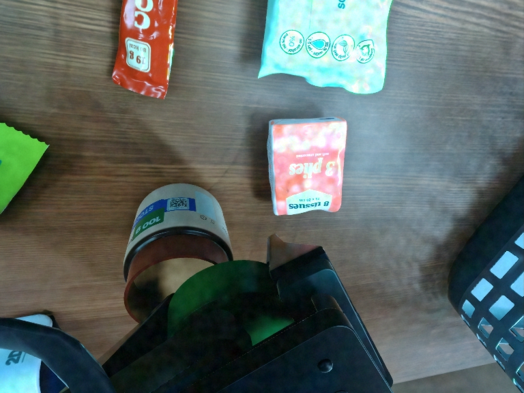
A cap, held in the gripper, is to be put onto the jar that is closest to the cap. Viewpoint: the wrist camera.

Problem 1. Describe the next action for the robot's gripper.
Move the cap 2.7 cm to the left and 0.1 cm toward the viewer. Then guide it straight on.
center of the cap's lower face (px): (232, 307)
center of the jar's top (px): (181, 296)
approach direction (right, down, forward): [-0.24, -0.48, 0.84]
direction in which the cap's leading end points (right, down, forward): [-0.24, -0.48, 0.84]
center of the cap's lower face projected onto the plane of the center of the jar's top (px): (229, 289)
